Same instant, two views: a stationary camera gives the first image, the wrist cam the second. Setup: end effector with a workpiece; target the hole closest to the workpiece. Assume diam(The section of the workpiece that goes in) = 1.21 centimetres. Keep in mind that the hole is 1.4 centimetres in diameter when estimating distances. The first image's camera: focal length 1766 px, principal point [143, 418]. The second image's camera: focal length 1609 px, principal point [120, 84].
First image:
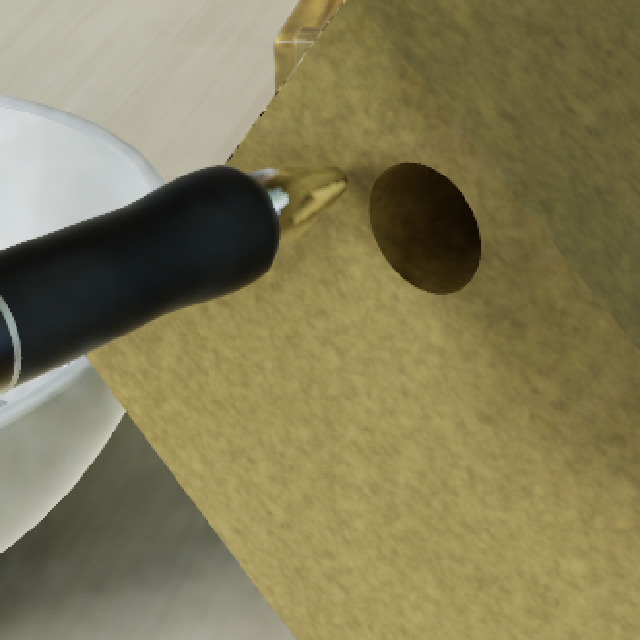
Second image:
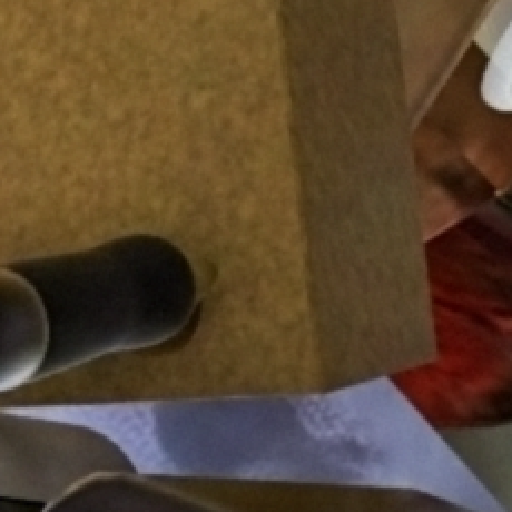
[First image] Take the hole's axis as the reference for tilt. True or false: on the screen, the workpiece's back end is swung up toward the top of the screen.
True

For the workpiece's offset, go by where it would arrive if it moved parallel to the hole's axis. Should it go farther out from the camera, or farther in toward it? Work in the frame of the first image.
Farther in toward the camera, 5.0 mm.

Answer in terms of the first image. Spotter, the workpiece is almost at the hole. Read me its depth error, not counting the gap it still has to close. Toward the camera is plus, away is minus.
-5.0 mm

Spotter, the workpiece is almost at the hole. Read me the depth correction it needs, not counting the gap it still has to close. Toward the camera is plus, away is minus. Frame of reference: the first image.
+5.0 mm

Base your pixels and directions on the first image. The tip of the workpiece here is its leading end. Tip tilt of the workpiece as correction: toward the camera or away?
As correction, the tip should be tilted 2° toward the camera.

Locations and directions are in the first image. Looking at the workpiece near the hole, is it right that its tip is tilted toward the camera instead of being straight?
No

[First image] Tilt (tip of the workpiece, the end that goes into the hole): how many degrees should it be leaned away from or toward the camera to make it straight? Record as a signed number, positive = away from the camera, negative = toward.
-2°

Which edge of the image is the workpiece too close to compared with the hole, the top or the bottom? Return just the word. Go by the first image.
top
